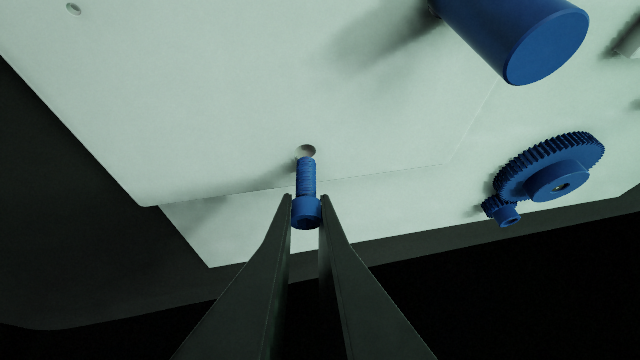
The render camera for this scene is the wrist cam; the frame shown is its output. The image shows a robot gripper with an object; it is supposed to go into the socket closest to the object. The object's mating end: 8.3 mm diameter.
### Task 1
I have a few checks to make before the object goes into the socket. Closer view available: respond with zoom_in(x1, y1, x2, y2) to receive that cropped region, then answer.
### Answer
zoom_in(250, 110, 370, 230)
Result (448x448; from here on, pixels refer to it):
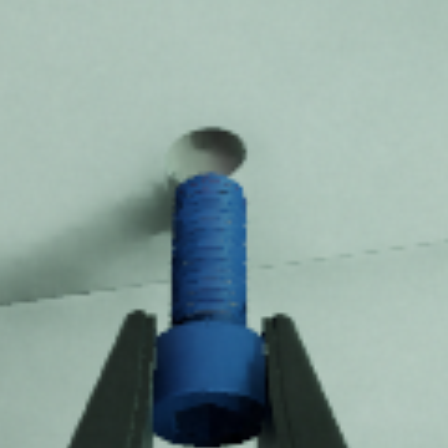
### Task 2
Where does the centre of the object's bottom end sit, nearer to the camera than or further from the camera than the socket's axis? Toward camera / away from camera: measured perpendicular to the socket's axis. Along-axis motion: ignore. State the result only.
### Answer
Further
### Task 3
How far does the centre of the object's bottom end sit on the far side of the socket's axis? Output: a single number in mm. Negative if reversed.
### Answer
3.4
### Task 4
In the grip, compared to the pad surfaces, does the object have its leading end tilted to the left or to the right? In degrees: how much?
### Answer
0.9° left
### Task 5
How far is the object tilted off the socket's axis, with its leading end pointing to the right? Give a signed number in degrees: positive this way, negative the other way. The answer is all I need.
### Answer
9.4
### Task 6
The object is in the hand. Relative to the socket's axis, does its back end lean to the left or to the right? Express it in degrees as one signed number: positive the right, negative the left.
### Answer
-9.4
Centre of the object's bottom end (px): [210, 196]
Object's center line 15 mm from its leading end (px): [210, 308]
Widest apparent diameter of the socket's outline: 81 px
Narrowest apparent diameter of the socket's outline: 54 px
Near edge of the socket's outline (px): [199, 130]
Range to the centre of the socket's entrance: 11.9 cm
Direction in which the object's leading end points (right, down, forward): [-0.03, -0.82, 0.57]
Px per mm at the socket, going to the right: 8.9
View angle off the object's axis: 51.5°
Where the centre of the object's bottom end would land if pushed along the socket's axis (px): [206, 178]
